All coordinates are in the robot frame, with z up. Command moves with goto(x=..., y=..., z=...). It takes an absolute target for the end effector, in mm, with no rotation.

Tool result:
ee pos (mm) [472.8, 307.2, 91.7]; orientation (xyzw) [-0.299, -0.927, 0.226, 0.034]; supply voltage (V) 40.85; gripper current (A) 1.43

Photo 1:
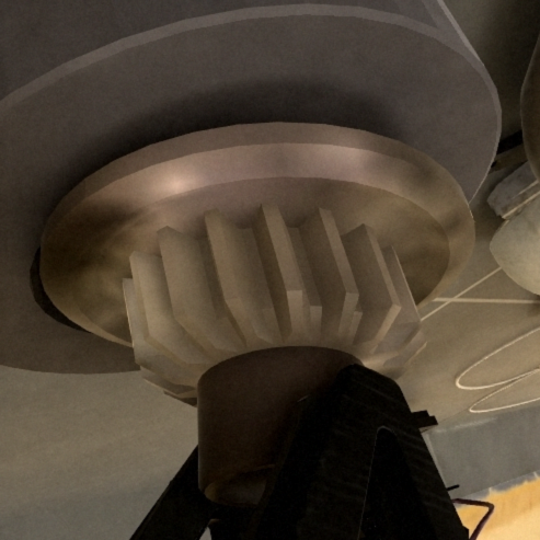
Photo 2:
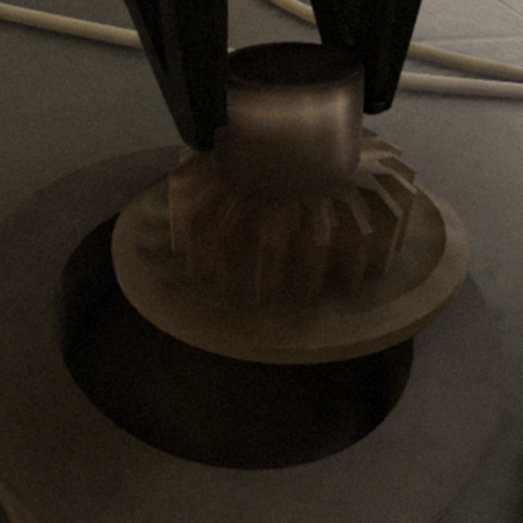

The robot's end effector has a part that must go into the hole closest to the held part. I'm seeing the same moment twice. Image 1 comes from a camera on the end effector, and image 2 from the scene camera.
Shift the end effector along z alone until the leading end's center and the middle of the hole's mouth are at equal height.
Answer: goto(x=472.8, y=307.2, z=81.8)

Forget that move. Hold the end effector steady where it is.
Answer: goto(x=472.8, y=307.2, z=91.7)
